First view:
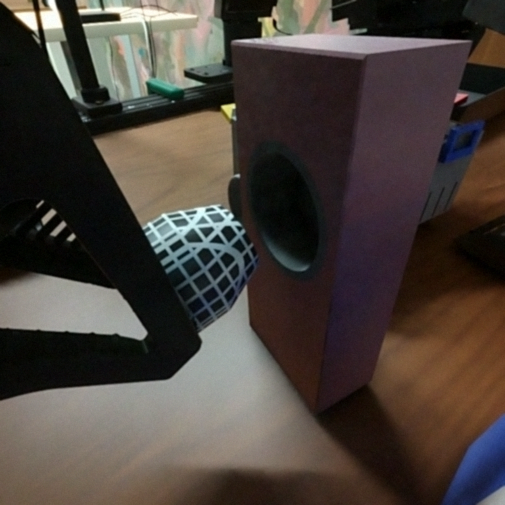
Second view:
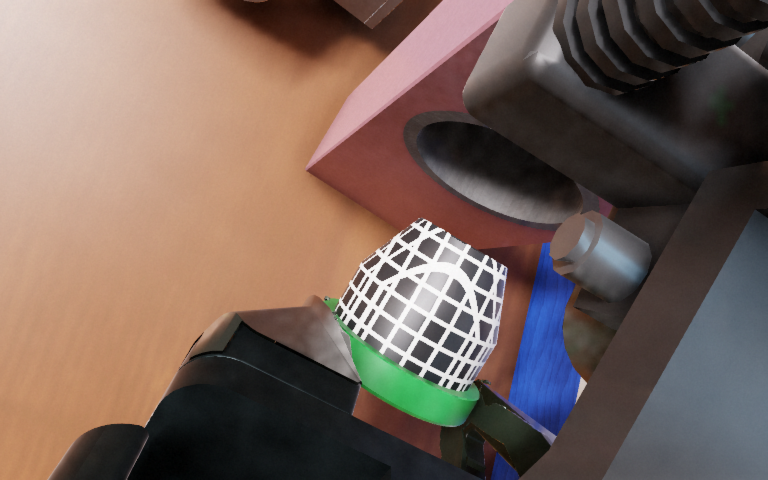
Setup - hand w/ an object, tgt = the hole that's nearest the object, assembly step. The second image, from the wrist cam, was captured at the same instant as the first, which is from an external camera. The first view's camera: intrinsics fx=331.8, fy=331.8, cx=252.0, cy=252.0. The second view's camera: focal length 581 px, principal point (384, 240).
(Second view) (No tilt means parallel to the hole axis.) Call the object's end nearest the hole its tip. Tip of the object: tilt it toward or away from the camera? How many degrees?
Away, 17°

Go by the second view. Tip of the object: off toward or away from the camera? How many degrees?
Toward, 17°

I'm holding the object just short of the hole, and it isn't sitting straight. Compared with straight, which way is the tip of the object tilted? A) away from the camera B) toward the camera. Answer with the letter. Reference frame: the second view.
B

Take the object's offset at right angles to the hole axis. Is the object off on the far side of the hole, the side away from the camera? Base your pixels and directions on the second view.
Yes

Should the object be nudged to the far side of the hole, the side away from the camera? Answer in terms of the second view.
No

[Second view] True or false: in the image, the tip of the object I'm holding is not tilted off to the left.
True

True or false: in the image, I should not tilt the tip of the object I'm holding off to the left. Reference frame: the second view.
False

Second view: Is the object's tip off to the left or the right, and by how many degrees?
The right, 4°
